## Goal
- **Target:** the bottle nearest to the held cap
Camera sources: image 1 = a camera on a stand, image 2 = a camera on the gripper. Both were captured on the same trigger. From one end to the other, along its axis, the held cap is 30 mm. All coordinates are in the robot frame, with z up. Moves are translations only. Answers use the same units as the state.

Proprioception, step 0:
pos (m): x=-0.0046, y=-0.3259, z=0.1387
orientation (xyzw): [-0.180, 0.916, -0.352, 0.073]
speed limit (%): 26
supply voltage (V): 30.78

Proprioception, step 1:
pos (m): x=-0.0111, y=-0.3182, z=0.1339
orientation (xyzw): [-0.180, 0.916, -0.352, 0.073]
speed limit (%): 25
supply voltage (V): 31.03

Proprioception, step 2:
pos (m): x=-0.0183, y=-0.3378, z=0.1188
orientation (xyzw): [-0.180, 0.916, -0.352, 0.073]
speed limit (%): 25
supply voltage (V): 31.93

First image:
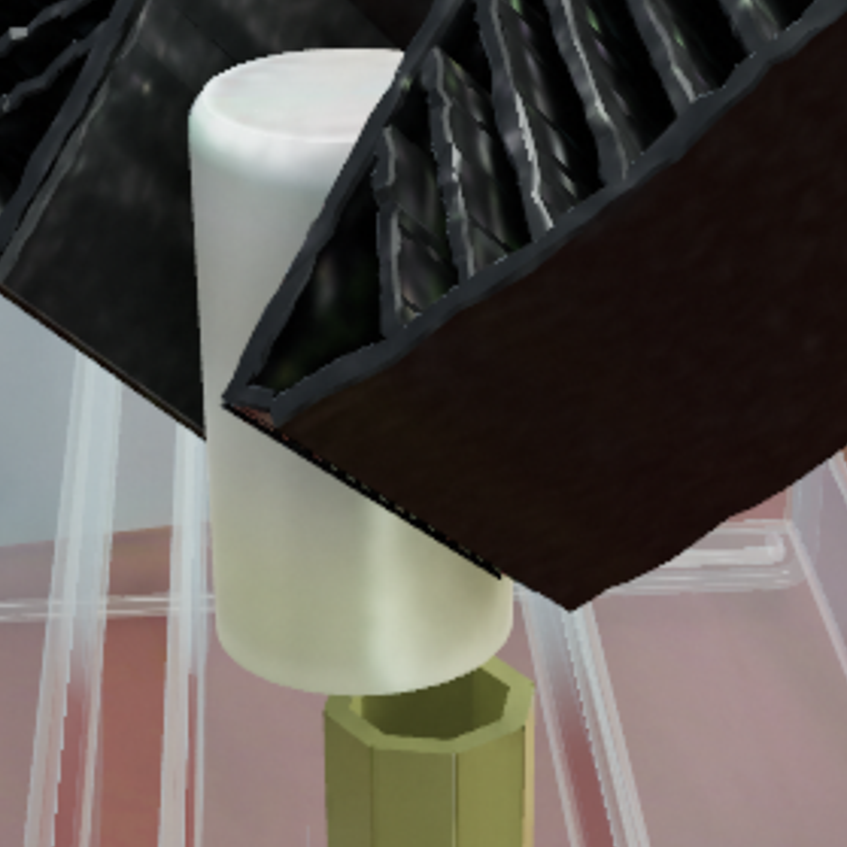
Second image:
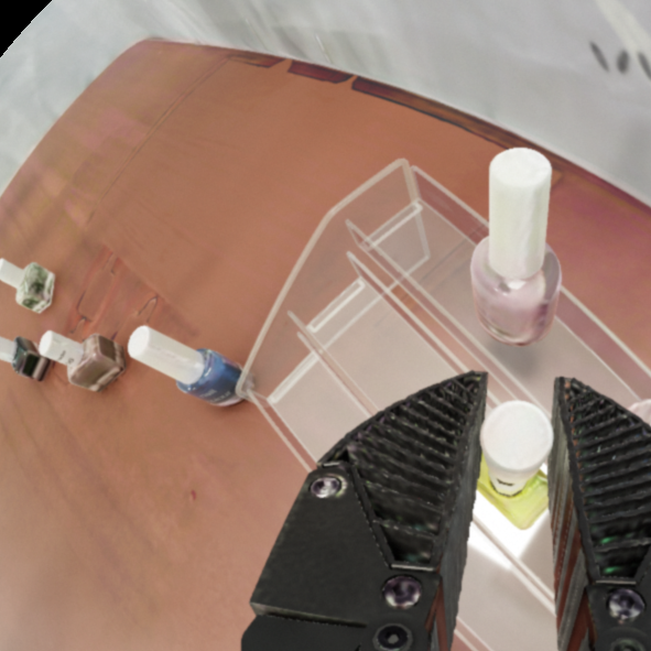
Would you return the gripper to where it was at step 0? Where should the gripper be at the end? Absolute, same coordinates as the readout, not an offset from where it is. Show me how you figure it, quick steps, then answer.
Now at x=-0.0183, y=-0.3378, z=0.1188
Move by x=0.0137, y=0.0119, z=0.0199
x: -0.0183 + 0.0137 = -0.0046
y: -0.3378 + 0.0119 = -0.3259
z: 0.1188 + 0.0199 = 0.1387
So: x=-0.0046, y=-0.3259, z=0.1387
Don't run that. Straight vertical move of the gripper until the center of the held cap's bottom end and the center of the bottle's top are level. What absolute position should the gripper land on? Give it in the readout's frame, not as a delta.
x=-0.0183, y=-0.3378, z=0.1125
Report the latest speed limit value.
25%
